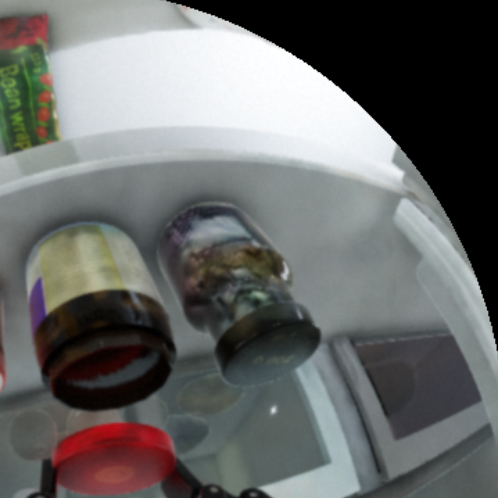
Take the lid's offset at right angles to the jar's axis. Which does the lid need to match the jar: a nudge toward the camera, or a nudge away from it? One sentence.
It needs a nudge toward the camera.
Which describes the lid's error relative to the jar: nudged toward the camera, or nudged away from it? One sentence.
It's nudged away from the camera.
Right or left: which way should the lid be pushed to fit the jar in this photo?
It should be pushed to the right.
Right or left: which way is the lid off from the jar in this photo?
It's off to the left.
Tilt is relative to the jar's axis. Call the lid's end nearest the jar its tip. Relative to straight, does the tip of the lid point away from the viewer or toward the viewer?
away
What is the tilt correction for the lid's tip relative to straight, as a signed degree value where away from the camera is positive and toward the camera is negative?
-11°
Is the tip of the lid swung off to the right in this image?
Yes.
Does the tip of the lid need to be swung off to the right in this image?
No.
